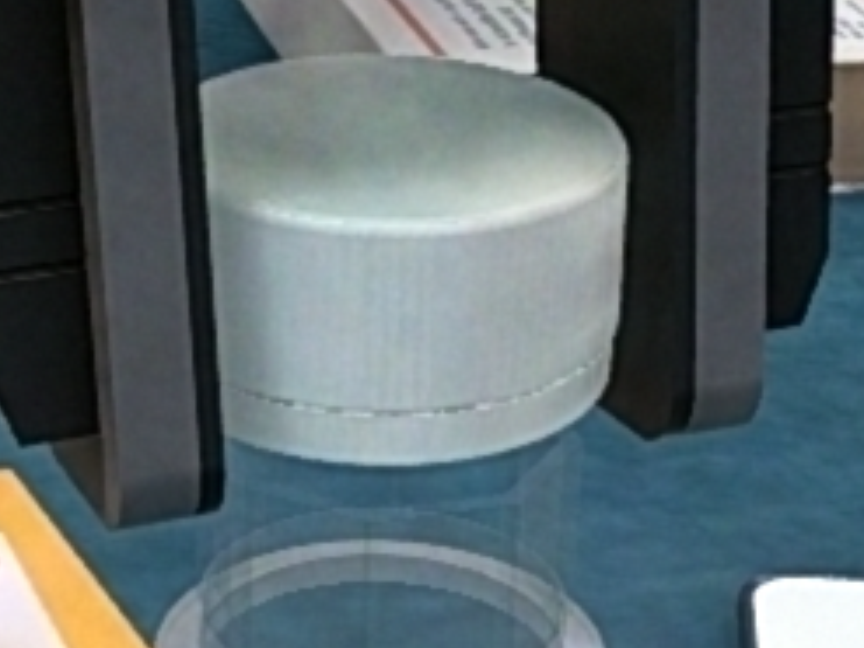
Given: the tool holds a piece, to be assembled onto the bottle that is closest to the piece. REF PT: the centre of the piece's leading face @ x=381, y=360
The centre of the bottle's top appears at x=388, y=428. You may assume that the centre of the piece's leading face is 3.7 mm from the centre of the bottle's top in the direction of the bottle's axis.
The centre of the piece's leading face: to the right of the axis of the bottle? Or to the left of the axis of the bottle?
left
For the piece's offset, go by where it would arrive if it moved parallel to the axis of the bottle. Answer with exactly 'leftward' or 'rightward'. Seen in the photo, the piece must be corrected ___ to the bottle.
rightward
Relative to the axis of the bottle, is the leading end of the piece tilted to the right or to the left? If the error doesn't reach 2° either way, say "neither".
neither
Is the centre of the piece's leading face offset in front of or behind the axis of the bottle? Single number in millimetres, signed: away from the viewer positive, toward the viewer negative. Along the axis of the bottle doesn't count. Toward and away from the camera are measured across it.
2.9
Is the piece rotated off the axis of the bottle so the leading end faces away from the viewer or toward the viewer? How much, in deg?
away, 1°
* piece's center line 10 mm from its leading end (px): x=384, y=222
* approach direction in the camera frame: [-0.04, 0.92, 0.39]
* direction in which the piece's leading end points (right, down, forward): [-0.03, 0.92, 0.40]
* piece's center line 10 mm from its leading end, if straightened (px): x=386, y=222
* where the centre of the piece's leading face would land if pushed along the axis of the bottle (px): x=379, y=409
